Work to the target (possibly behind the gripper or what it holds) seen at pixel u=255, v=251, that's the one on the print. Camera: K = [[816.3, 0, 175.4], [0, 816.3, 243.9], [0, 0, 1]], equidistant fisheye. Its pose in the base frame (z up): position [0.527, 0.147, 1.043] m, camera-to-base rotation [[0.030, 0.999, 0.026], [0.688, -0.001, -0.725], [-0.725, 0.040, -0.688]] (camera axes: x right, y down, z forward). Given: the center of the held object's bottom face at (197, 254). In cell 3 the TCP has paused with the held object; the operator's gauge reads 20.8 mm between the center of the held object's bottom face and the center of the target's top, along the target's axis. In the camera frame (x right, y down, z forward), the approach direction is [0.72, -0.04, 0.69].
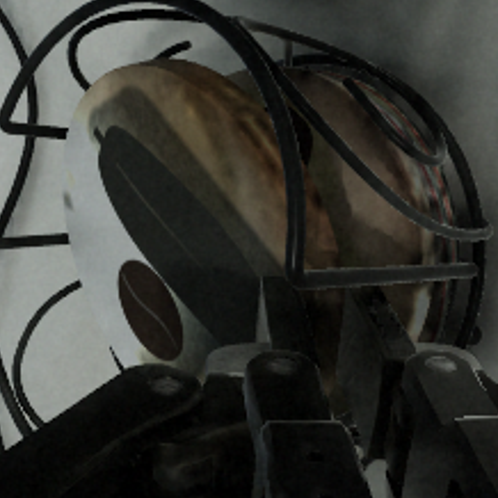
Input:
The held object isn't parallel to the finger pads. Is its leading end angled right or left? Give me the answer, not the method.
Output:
Right
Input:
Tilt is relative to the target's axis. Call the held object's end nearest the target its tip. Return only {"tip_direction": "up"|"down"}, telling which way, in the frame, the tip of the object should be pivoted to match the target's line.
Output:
{"tip_direction": "down"}
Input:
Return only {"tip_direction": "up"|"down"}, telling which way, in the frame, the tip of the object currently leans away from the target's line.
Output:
{"tip_direction": "up"}
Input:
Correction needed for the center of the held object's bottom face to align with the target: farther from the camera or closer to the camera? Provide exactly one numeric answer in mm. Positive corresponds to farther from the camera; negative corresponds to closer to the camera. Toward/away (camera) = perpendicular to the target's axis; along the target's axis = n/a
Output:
-0.8
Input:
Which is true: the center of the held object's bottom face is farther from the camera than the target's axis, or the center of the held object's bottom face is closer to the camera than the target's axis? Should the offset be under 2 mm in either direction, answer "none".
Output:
none
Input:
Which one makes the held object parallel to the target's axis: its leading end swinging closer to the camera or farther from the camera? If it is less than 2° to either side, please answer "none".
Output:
Farther
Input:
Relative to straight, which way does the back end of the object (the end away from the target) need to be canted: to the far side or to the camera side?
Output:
Camera side
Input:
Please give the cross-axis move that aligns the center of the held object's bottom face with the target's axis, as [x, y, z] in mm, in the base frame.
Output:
[0.2, 0.8, 0.0]
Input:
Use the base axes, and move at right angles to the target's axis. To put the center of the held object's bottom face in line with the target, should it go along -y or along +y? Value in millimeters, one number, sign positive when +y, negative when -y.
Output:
0.8
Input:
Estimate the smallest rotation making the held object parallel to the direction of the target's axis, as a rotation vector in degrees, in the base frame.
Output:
[-9, -16, 0]
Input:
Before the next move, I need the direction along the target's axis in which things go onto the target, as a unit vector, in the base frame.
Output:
[0.00, 0.00, -1.00]
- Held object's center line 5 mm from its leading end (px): (182, 260)
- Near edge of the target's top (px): (418, 240)
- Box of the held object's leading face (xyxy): [88, 57, 349, 434]
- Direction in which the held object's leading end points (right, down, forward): [0.78, -0.31, 0.54]
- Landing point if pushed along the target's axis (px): (252, 250)
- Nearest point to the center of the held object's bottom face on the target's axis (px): (200, 255)
